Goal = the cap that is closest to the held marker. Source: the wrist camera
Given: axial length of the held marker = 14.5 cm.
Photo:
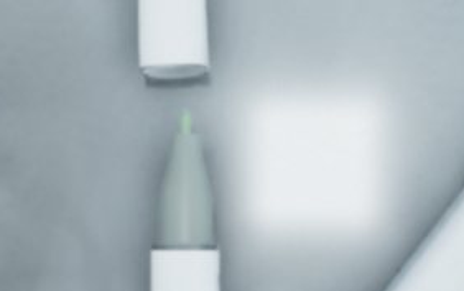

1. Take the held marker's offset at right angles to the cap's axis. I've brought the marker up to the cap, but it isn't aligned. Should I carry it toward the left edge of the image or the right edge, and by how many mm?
The left edge, 2 mm
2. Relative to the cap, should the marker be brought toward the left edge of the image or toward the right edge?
It should be brought toward the left edge.
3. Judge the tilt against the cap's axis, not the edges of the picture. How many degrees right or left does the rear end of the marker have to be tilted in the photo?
2° right.
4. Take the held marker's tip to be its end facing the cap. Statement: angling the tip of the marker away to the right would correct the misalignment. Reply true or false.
false
